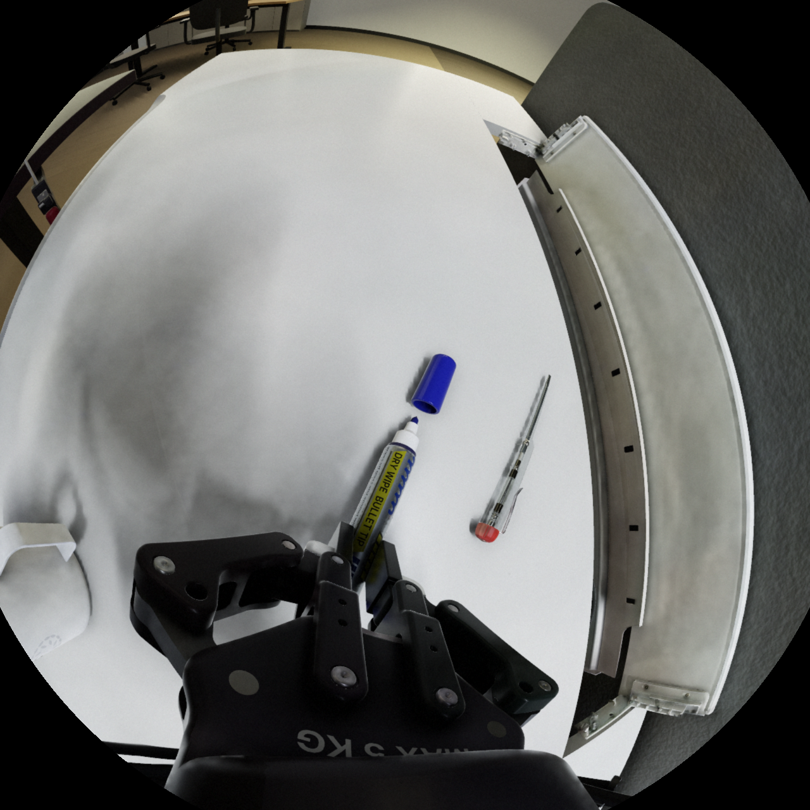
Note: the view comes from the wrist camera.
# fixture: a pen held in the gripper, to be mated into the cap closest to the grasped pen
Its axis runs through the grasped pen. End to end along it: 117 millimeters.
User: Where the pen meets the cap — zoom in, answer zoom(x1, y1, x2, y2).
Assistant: zoom(370, 380, 470, 480)
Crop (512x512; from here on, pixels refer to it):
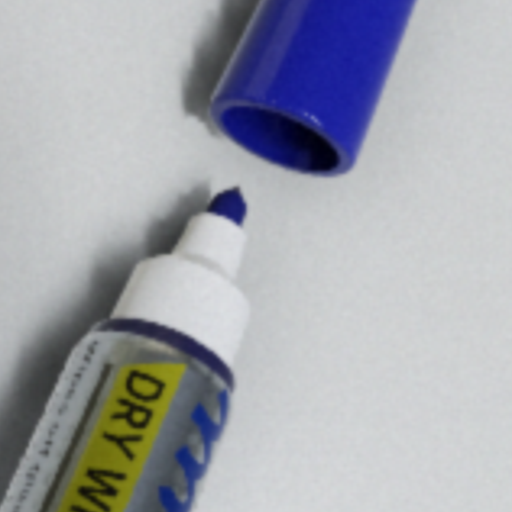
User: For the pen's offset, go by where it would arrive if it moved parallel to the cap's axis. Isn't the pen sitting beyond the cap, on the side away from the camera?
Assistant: Yes
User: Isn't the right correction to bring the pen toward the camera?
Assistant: Yes
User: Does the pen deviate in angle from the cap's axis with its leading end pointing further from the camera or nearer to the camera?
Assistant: Further
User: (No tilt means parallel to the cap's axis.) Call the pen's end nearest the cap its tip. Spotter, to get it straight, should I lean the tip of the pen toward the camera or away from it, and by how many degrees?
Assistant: Toward the camera, 12°
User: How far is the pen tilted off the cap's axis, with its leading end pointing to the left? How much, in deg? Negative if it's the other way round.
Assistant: 1
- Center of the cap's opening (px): (280, 139)
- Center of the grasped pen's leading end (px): (238, 184)
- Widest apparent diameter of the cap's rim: 127 px
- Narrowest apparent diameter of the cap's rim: 46 px
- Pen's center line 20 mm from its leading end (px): (179, 321)
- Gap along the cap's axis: 7 mm
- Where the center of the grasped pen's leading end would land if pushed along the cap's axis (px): (259, 136)
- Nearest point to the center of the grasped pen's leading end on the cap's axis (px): (259, 187)
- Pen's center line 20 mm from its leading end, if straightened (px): (173, 331)
